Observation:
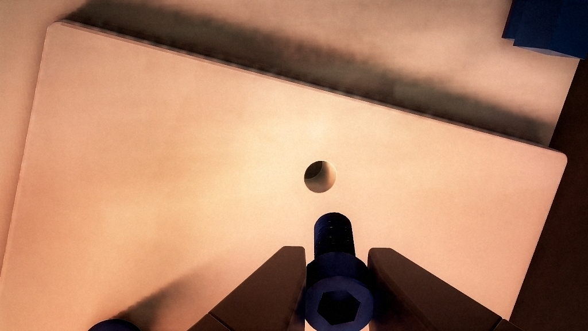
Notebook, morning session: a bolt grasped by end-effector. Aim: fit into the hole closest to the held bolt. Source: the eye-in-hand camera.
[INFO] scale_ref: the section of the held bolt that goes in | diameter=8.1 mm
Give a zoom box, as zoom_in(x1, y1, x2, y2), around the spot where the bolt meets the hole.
zoom_in(210, 70, 430, 290)
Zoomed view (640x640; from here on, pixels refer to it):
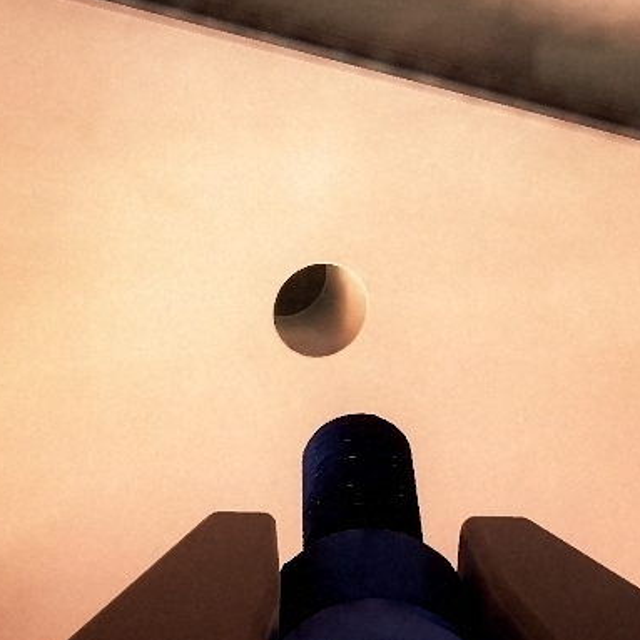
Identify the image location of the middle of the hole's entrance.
(320, 310)
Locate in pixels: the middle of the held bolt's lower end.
(356, 458)
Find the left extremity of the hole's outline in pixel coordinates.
(274, 313)
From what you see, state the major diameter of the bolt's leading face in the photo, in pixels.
111
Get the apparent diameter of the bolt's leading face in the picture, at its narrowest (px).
97
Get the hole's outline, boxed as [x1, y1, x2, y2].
[274, 264, 365, 355]
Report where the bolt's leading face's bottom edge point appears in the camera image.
(355, 507)
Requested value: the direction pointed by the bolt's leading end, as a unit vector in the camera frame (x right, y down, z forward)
[0.03, -0.38, 0.92]
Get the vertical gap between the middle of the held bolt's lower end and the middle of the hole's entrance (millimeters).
36.6
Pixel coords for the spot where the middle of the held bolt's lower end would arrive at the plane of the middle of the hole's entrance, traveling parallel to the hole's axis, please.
(243, 322)
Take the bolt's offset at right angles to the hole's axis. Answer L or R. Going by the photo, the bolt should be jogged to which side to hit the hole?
R
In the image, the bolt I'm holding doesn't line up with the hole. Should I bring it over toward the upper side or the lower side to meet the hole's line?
upper
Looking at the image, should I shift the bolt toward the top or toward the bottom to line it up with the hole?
Shift it toward the top of the image.
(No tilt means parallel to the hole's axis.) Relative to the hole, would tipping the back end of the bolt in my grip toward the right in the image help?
Yes
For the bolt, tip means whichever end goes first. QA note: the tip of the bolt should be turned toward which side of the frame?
Left
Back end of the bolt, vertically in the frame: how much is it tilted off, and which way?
7°, down
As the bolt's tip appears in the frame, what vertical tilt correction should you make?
Tip tilted down
